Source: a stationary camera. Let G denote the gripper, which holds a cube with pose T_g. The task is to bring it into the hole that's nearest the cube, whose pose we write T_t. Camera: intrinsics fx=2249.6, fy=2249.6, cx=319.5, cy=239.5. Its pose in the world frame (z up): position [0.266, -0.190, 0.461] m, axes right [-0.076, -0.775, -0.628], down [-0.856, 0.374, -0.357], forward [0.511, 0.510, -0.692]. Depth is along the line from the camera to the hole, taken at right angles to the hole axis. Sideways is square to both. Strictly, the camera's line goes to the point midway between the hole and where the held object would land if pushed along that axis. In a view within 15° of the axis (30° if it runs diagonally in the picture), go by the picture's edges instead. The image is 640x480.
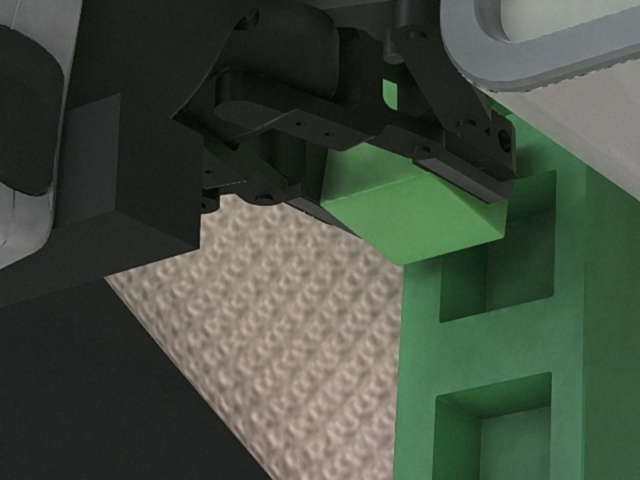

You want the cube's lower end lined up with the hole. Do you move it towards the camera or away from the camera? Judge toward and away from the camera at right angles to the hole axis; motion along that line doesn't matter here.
Towards

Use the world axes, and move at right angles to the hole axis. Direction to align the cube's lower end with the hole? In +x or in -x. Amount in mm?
-x, 14.2 mm

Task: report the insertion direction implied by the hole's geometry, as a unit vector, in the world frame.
[0.00, 0.00, -1.00]

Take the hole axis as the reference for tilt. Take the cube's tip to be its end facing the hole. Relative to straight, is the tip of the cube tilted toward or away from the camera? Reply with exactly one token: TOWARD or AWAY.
TOWARD

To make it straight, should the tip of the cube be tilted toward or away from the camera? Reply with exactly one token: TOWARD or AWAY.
AWAY

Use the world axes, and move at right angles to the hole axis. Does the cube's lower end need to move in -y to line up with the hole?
Yes

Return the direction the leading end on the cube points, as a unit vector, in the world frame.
[-0.13, 0.04, -0.99]

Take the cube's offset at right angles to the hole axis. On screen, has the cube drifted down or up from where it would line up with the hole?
Up

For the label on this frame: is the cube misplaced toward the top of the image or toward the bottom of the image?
Top

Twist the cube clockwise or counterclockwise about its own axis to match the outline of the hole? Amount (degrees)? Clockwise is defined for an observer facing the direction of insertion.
Clockwise, 1°

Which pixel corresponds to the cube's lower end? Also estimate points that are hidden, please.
(456,197)

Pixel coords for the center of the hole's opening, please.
(497,246)

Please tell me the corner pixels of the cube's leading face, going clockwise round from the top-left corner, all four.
(410,159), (516,127), (505,238), (396,268)

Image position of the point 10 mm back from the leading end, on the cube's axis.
(435,179)

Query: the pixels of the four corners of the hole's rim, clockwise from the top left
(444,200), (556,168), (553,296), (438,323)

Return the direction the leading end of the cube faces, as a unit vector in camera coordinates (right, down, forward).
[0.60, 0.48, 0.64]

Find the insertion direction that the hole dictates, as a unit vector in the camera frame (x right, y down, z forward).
[0.63, 0.36, 0.69]

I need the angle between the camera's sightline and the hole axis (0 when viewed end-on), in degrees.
42°

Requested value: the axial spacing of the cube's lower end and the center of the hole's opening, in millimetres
9.1 mm

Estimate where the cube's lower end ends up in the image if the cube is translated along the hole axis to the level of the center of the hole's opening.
(475,209)

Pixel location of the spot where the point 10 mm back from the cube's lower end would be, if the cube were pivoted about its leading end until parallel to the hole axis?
(435,184)
